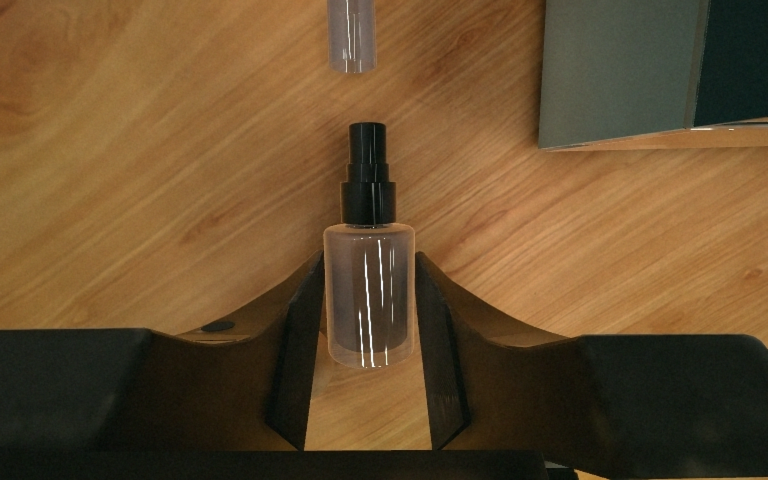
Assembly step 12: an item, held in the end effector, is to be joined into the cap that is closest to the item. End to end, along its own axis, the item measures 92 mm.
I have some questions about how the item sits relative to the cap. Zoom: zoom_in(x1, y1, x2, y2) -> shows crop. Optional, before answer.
zoom_in(260, 0, 570, 310)
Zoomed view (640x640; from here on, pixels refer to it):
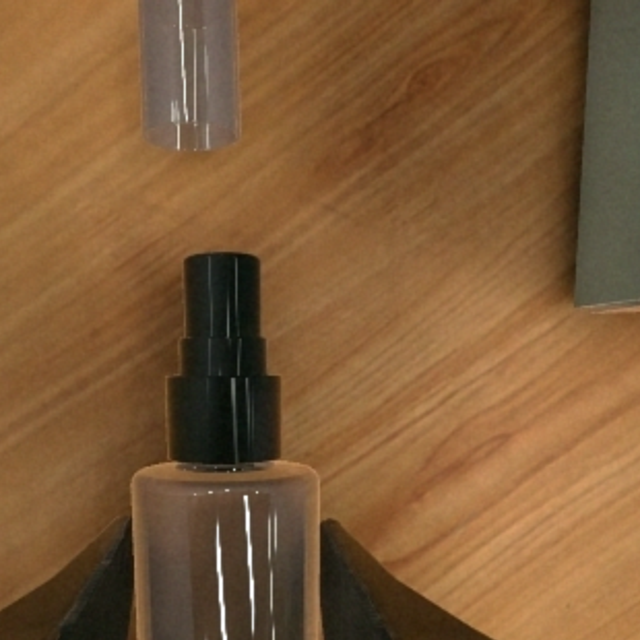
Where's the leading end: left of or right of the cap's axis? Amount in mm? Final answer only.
5 mm right
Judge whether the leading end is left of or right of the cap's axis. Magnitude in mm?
5 mm right
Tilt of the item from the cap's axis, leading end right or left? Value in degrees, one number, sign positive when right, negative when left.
+1
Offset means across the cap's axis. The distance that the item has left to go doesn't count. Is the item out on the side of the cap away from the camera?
No
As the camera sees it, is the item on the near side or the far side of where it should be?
the near side
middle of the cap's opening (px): (192,137)
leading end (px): (221,257)
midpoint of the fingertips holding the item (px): (227,507)
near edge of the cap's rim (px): (190,123)
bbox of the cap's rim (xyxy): [147, 123, 236, 150]
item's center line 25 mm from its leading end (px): (224,392)
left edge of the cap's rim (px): (146,137)
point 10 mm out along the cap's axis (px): (193,191)
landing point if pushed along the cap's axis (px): (217,116)
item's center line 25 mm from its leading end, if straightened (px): (225,392)
